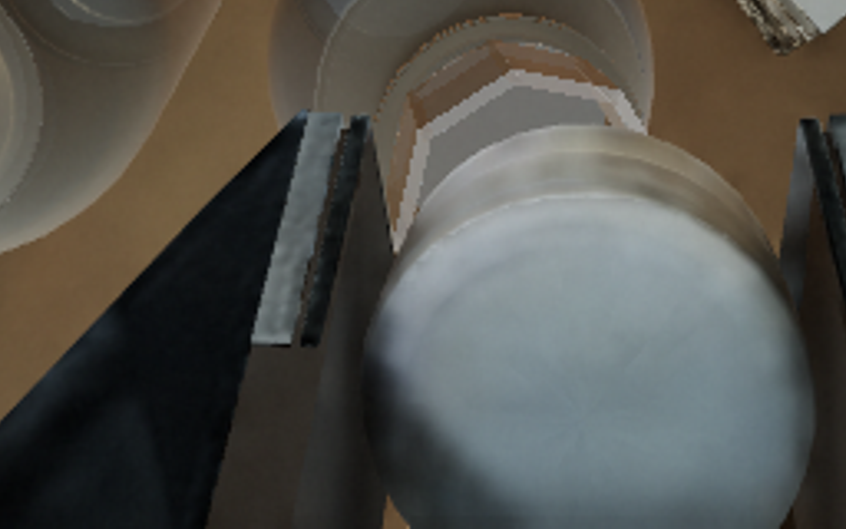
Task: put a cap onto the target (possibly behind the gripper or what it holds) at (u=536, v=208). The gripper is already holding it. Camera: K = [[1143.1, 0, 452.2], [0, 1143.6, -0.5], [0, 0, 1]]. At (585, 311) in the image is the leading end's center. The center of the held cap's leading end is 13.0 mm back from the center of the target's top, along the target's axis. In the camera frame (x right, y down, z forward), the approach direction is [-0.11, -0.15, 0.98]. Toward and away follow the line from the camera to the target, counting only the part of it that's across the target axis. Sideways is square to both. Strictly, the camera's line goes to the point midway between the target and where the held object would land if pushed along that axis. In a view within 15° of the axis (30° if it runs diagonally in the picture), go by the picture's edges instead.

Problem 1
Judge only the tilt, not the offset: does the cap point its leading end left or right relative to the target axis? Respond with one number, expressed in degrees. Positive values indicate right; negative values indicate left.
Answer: 12

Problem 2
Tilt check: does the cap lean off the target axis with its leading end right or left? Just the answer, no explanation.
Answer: Right

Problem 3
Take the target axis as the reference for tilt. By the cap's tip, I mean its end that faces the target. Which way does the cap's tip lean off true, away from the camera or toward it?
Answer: Away

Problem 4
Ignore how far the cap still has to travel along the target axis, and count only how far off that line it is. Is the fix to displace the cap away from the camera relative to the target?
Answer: No

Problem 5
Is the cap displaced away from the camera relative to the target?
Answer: Yes
